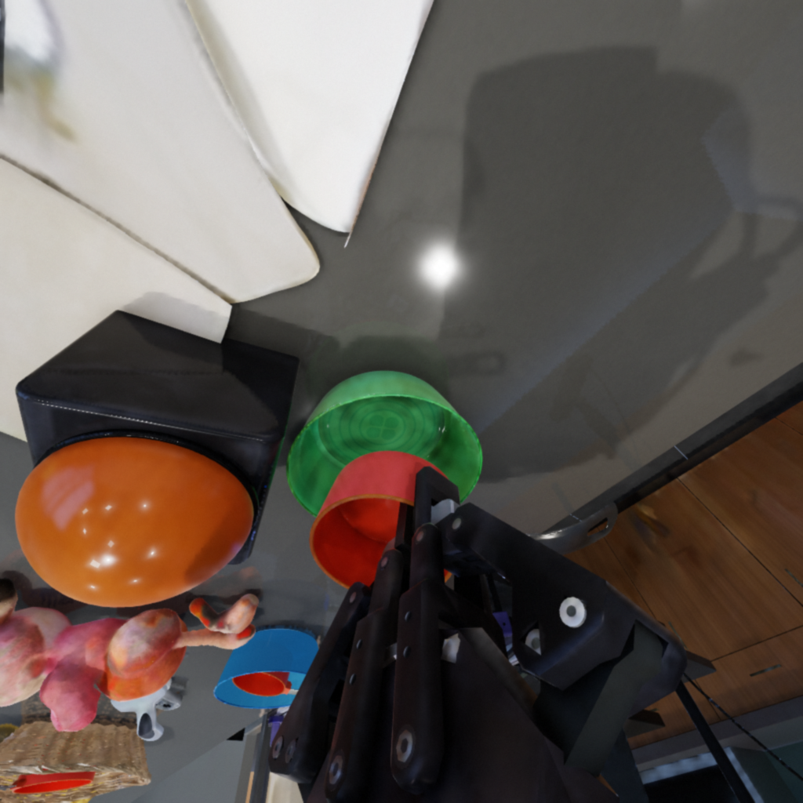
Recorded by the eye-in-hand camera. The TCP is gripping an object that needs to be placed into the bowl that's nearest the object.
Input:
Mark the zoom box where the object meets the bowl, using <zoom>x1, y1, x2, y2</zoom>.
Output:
<zoom>170, 240, 580, 650</zoom>
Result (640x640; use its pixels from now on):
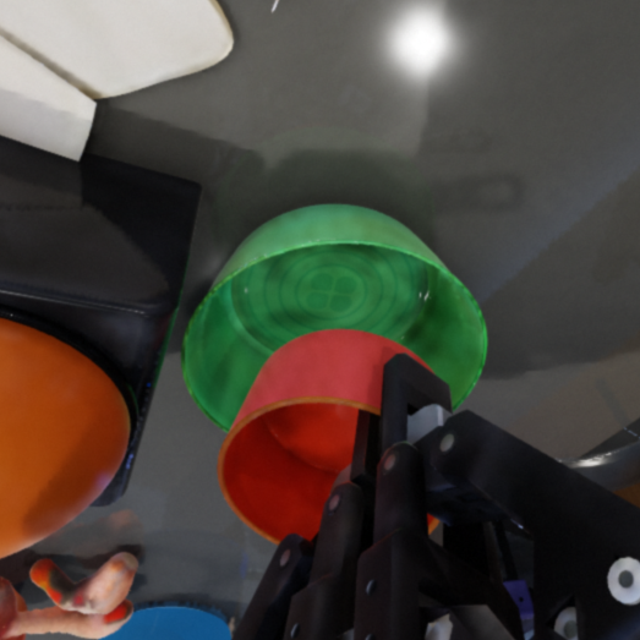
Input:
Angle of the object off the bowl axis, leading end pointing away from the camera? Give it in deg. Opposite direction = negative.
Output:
+7
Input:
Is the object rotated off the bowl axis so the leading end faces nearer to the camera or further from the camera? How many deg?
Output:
7 deg further
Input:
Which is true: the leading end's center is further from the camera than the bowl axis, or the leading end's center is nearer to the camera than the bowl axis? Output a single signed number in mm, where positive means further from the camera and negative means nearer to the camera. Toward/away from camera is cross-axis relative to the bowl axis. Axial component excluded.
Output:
-1.0
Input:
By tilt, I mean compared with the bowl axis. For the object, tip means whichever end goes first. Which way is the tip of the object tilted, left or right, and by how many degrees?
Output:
Right, 14 degrees
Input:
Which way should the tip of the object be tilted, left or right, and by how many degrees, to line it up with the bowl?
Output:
Left, 14 degrees
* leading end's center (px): (354, 402)
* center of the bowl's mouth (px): (338, 365)
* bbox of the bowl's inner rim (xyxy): [186, 244, 483, 455]
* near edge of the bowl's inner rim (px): (324, 244)
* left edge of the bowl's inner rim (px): (188, 383)
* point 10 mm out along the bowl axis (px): (340, 385)
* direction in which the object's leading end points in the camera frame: [0.14, -0.48, 0.86]
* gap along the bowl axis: 19.5 mm
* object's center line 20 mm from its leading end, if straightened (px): (360, 450)
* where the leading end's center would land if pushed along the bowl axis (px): (349, 362)
